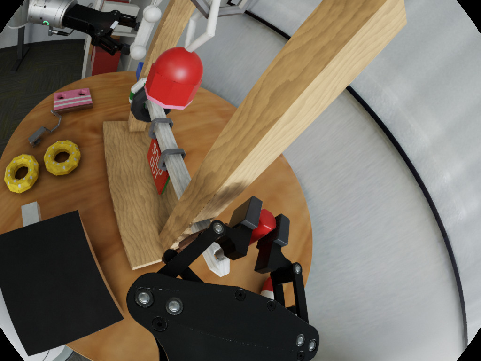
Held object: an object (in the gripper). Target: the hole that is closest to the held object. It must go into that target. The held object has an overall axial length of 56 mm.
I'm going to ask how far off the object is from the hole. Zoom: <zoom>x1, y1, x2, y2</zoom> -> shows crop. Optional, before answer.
<zoom>160, 200, 260, 300</zoom>
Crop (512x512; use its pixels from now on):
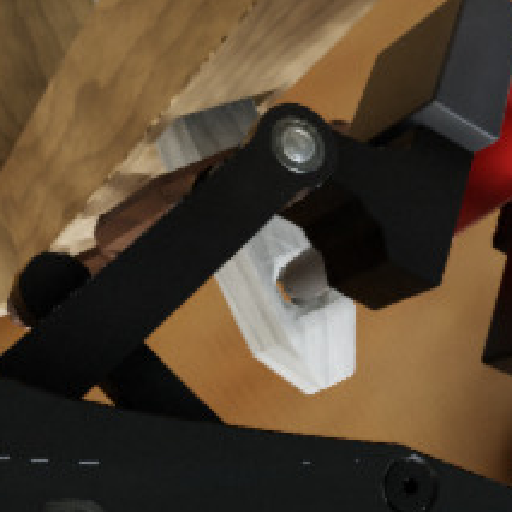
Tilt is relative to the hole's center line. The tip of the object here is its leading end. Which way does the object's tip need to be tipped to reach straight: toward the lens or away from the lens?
Away from the lens, by 8°.
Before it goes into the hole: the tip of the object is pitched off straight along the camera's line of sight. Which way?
Toward the lens
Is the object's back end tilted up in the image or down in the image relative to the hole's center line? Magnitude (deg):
3° up
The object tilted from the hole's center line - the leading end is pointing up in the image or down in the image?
Down
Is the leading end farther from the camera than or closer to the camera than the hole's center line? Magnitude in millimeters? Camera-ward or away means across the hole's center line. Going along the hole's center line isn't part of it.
4.7 mm closer
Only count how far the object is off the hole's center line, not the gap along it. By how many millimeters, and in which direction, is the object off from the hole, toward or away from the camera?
4.7 mm toward the camera
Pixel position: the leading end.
[289, 288]
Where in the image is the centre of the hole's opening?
[302, 281]
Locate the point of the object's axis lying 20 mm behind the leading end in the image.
[366, 234]
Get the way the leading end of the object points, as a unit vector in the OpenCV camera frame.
[-0.58, 0.62, 0.53]
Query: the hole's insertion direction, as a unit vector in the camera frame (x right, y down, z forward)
[-0.52, 0.56, 0.64]
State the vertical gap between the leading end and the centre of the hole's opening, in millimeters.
3.5
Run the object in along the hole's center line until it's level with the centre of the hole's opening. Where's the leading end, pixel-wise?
[278, 294]
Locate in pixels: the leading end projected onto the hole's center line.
[313, 274]
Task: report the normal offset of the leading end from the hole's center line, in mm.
4.7
